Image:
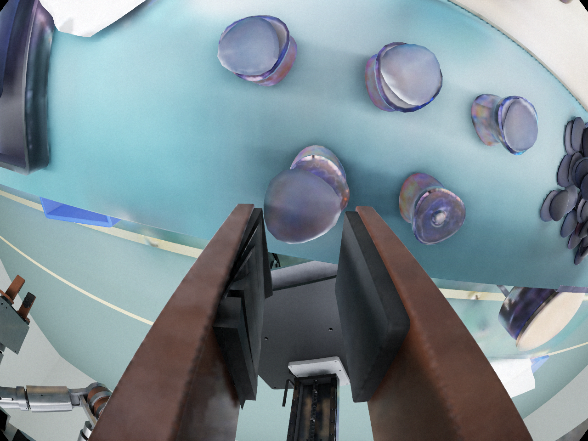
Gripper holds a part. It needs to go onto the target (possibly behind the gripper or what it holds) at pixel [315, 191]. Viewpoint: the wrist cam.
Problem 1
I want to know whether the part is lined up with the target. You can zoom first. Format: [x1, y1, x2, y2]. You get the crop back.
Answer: [190, 110, 340, 260]
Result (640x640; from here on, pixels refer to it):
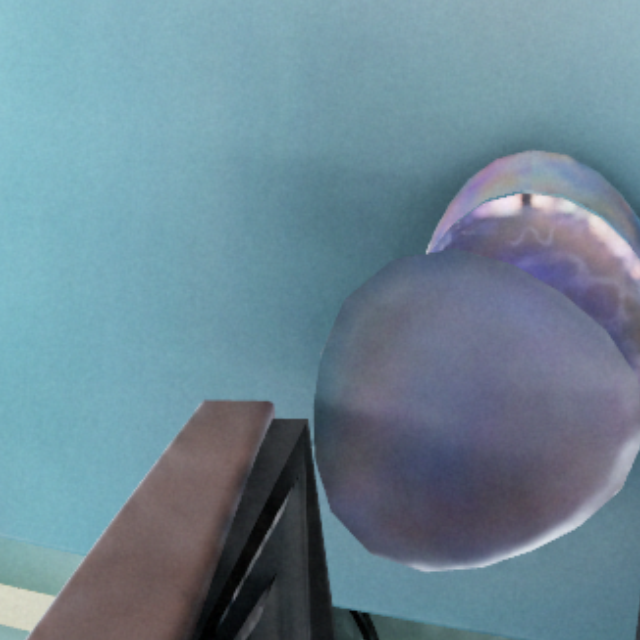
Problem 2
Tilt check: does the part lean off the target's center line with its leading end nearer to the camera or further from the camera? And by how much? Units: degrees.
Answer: 8° further
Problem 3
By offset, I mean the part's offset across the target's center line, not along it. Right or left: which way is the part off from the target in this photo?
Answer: It's off to the left.
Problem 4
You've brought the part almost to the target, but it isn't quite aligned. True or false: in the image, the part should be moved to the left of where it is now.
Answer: False
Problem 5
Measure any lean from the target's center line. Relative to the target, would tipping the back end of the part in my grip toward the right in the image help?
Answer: No
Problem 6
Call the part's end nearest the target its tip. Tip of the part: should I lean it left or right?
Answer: Right.
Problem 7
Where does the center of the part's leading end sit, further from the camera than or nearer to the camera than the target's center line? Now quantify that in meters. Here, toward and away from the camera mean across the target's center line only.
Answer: 0.0020 m nearer
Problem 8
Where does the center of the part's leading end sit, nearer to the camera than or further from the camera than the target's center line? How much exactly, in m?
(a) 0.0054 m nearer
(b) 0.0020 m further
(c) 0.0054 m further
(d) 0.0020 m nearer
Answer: d
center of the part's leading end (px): x=469, y=415
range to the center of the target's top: 8.3 cm
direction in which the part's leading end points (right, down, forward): [0.00, -0.33, 0.94]
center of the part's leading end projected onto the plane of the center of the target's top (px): x=492, y=316
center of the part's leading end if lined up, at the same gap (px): x=522, y=454
